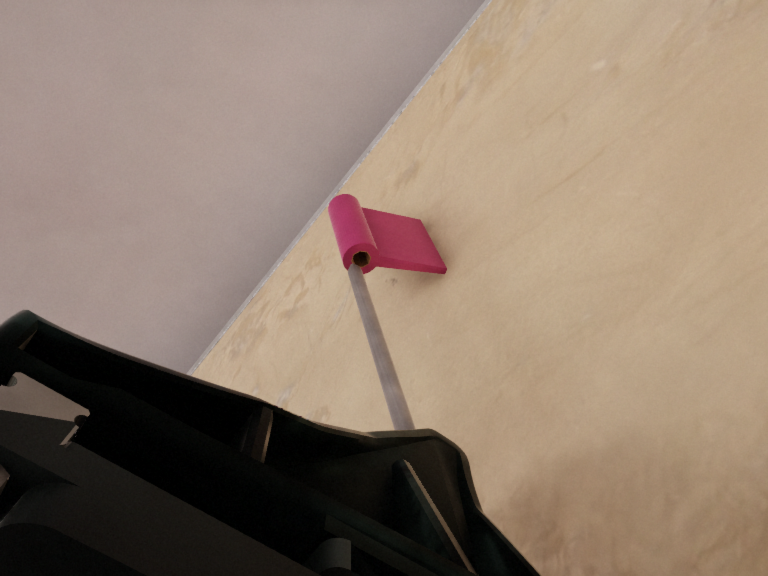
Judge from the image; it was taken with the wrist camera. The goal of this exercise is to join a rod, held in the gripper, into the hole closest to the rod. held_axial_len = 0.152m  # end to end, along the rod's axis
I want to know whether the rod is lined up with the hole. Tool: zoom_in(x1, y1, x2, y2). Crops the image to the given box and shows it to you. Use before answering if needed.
zoom_in(300, 220, 400, 320)
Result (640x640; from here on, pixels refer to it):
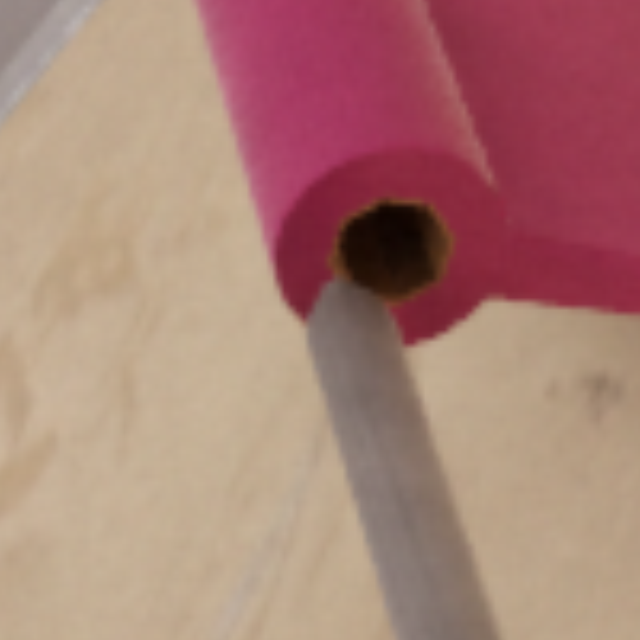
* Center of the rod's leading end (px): (336, 286)
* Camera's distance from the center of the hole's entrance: 28.5 cm
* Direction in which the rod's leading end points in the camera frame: [-0.19, -0.51, 0.84]
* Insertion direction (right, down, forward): [-0.21, -0.56, 0.80]
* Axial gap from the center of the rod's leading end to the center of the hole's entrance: 3 mm
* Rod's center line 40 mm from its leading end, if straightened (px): (440, 619)
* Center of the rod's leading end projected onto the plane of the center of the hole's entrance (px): (329, 263)

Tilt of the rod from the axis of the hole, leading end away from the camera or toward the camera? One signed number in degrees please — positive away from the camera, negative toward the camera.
4

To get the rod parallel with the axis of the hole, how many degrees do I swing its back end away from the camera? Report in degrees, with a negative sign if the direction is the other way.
4
